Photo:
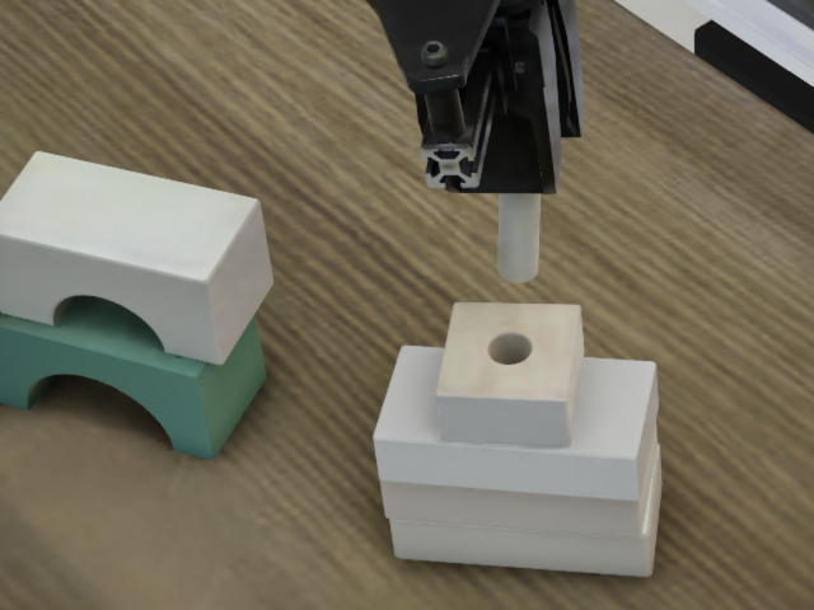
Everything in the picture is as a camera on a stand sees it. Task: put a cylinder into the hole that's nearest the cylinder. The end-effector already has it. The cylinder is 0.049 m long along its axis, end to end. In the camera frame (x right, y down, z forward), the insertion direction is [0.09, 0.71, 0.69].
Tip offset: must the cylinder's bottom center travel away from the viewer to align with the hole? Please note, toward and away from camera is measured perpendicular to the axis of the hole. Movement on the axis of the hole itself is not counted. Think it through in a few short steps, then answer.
Bottom at [517, 269], hole at [509, 348]
Gap along the axis ≈ 25.5 mm
Pushed straight in, it lands at [525, 352]
Its miss has a component of 5.5 px toward the viewer
Scale that way ≈ 3.19 px/mm
Offset = 5.5 / 3.19 = 1.7 mm
Answer: Yes
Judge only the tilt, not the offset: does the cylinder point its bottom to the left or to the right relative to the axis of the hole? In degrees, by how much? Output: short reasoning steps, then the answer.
Bottom at [517, 269]
20 mm back along its center line: [519, 202]
If it were straight, that would be at [511, 201]
The difference has a component of 8.3 px to the right
At about 4.72 px/mm, that's 8.3 / 4.72 = 1.8 mm
Its tail end leans asin(1.8 / 20) = 5° that way, so its bottom points to the left
Answer: 5 deg left
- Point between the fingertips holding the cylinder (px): [515, 159]
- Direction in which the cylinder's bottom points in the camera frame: [0.01, 0.70, 0.71]
